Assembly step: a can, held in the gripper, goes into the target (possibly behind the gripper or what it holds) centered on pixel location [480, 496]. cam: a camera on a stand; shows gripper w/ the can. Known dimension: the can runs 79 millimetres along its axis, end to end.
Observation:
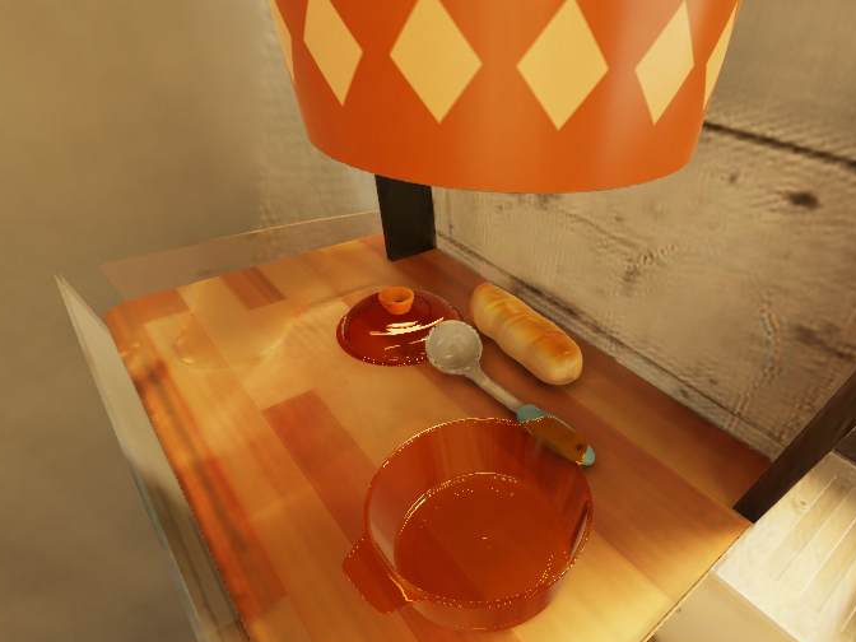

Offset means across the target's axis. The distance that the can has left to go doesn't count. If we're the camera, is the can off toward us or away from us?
away from us

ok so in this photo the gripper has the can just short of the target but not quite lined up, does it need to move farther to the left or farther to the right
farther to the left

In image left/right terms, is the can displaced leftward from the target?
No

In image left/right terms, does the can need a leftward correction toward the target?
Yes
